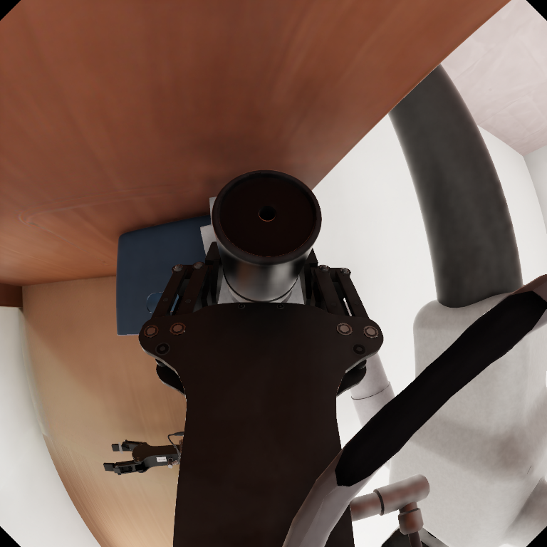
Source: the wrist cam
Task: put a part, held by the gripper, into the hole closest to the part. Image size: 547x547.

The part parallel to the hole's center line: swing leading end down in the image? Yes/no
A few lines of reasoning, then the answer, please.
Leading end at (260, 274)
50 mm back along its center line: (264, 240)
If it were straight, that would be at (257, 289)
The difference has a component of 48.6 px up in the image
At about 2.3 px/mm, that's 48.6 / 2.3 = 21.1 mm
Its rear end leans asin(21.1 / 50) = 25° that way, so its leading end points down in the image
Final answer: No

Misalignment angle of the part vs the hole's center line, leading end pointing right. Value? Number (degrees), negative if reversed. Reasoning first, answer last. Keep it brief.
Leading end at (260, 274)
50 mm back along its center line: (264, 240)
If it were straight, that would be at (257, 289)
The difference has a component of 6.5 px right
At about 2.3 px/mm, that's 6.5 / 2.3 = 2.8 mm
Its rear end leans asin(2.8 / 50) = 3° that way, so its leading end points left
Final answer: -3

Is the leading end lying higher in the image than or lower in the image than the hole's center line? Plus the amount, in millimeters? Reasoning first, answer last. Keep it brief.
Leading end at (260, 274), hole at (260, 282)
Gap along the axis ≈ 9.3 mm
Pushed straight in, it lands at (260, 272)
Its miss has a component of 10.1 px up in the image
Scale that way ≈ 1.5 px/mm
Offset = 10.1 / 1.5 = 6.7 mm
Final answer: Higher, 6.7 mm

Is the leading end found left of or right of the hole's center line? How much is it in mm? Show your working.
Leading end at (260, 274), hole at (260, 282)
Gap along the axis ≈ 9.3 mm
Pushed straight in, it lands at (260, 272)
Its miss has a component of 0.6 px right
Scale that way ≈ 1.51 px/mm
Offset = 0.6 / 1.51 = 0.4 mm
Final answer: Right, 0.4 mm
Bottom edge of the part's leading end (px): (261, 308)
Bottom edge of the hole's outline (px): (260, 315)
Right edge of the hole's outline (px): (293, 282)
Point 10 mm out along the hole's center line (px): (259, 285)
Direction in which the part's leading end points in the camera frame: [-0.08, 0.30, 0.95]
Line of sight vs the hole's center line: 10 deg
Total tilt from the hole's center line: 25 deg
